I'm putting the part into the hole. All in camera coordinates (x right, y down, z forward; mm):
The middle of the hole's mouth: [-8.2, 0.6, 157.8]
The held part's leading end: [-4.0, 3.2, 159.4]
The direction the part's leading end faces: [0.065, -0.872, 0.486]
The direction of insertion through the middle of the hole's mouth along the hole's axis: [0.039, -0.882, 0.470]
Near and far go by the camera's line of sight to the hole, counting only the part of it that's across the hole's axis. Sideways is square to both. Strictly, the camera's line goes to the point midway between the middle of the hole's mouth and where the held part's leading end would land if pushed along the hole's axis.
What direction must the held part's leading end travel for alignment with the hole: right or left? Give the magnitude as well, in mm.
Left, 4.4 mm
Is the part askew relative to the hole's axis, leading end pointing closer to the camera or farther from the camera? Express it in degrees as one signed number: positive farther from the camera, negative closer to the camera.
1
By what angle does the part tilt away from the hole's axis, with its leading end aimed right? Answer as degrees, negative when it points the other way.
2
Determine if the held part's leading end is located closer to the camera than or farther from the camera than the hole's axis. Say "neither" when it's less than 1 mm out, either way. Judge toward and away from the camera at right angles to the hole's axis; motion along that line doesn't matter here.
Farther
